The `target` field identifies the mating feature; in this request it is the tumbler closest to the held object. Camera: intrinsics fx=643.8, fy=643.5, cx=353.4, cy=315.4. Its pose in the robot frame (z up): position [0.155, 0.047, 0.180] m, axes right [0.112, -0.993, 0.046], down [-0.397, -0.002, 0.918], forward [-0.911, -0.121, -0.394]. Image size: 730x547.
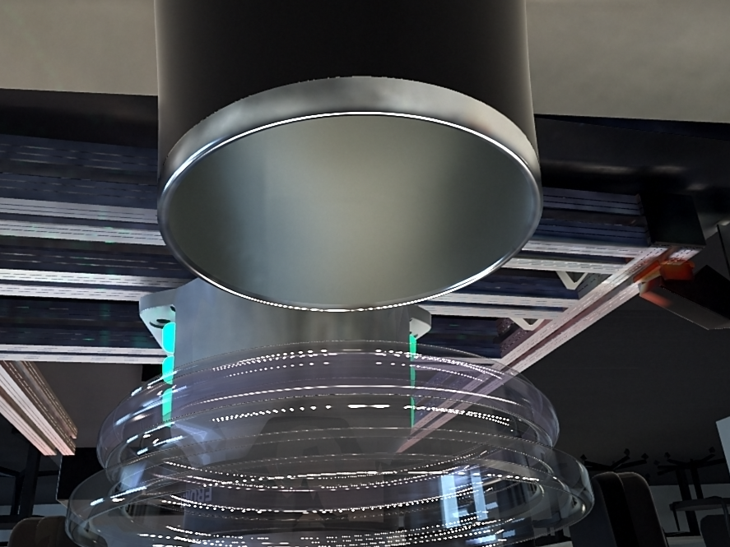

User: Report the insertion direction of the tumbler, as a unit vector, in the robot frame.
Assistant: [0.00, 0.00, -1.00]
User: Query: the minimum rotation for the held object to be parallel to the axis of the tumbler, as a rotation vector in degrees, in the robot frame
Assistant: [0, -5, 0]
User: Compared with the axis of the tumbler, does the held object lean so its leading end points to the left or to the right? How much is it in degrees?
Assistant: 0°
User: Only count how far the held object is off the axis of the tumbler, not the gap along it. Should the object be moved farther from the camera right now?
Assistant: Yes
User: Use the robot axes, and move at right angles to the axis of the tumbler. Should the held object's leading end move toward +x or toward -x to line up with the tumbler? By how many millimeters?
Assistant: -x, 10.4 mm
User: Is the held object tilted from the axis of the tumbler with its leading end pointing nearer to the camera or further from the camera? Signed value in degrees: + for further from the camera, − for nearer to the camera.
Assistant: +5
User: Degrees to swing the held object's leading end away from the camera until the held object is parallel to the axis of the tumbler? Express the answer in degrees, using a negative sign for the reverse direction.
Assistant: -5
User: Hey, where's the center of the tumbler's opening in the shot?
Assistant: [351, 237]
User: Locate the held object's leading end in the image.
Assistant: [331, 427]
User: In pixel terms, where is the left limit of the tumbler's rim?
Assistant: [172, 244]
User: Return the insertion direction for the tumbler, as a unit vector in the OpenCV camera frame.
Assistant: [-0.05, -0.92, 0.39]
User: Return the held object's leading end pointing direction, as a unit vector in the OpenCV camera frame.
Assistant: [-0.05, -0.88, 0.47]
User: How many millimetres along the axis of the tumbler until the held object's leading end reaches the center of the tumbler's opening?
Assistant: 43.0 mm
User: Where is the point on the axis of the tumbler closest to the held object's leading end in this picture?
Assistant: [362, 440]
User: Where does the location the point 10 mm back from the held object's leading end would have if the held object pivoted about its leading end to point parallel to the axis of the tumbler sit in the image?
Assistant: [333, 488]
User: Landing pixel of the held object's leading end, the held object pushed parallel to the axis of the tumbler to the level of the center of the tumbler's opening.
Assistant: [323, 209]
